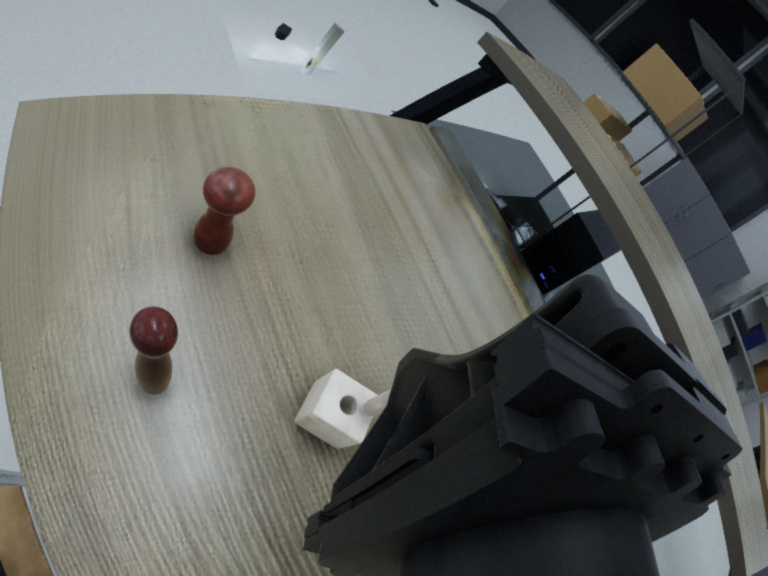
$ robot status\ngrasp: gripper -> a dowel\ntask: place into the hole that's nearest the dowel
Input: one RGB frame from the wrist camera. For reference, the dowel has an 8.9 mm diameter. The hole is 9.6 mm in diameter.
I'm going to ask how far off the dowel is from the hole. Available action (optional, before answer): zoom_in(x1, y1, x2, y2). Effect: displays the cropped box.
zoom_in(330, 360, 430, 460)
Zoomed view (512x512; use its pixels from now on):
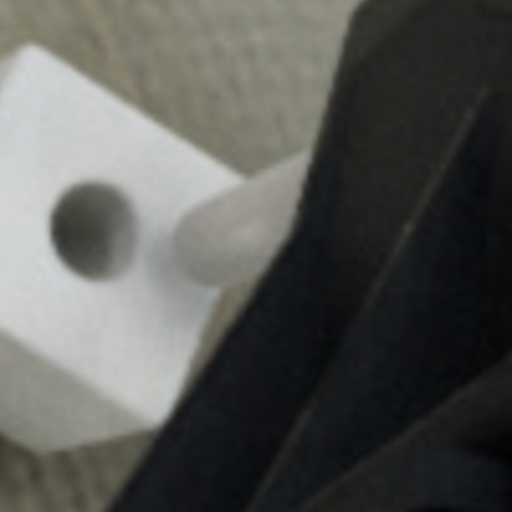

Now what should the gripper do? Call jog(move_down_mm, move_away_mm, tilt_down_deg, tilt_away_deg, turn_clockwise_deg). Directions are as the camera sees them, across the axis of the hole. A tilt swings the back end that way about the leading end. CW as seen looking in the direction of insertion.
jog(-5.7, -9.5, 1, 2, 0)

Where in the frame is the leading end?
[210, 246]

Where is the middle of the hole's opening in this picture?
[98, 230]

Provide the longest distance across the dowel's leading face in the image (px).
88 px

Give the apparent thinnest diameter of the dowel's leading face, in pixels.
76 px

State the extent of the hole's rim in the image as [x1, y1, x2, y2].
[51, 180, 144, 280]

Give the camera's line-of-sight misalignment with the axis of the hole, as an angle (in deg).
30°

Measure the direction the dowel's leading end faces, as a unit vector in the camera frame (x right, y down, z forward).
[-0.48, 0.45, 0.75]

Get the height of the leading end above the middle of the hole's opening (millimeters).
3 mm
